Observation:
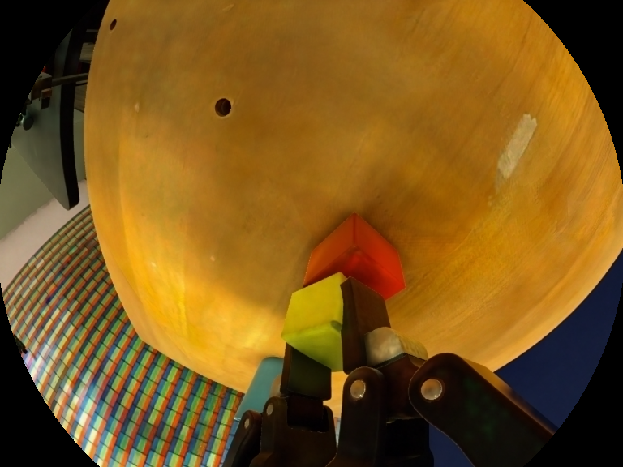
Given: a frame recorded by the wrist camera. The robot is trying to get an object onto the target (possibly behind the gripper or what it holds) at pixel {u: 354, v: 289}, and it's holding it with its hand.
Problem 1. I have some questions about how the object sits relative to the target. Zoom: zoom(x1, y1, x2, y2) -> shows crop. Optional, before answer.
zoom(210, 170, 430, 390)
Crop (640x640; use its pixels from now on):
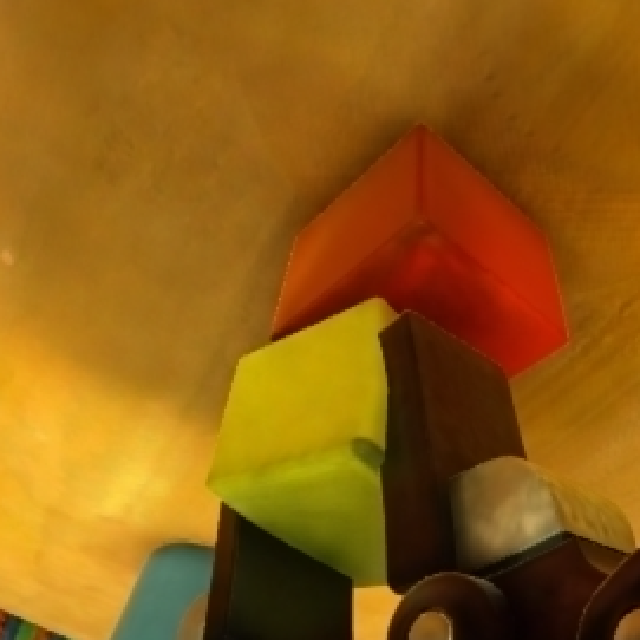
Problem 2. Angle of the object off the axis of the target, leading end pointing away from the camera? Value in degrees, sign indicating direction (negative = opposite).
+3
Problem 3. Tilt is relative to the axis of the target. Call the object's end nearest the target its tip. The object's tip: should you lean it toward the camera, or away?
toward
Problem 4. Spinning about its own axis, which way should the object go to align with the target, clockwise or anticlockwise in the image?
It should go anticlockwise.
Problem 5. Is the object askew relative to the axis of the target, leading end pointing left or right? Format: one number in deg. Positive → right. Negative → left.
+5
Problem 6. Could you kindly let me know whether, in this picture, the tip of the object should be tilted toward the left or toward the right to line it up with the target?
The tip should be tilted toward the left.
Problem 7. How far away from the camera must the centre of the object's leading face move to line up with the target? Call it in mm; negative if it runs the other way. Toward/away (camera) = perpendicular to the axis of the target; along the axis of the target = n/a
-5.6
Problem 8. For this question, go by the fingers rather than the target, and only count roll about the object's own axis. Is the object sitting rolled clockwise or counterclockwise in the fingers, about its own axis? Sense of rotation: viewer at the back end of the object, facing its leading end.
Clockwise
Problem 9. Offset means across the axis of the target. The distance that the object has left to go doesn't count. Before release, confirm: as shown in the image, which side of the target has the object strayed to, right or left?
Left
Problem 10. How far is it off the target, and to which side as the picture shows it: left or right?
8.0 mm to the left
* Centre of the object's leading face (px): (369, 388)
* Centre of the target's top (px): (420, 346)
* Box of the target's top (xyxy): [262, 215, 576, 436]
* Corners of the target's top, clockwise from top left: (262, 343), (421, 215), (576, 341), (416, 436)
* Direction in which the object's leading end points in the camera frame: [0.23, -0.49, 0.84]
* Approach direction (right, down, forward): [0.15, -0.54, 0.83]
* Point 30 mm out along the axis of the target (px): (415, 507)
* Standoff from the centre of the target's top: 4.9 mm
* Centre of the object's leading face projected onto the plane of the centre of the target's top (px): (371, 366)
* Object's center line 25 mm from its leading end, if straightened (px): (355, 522)
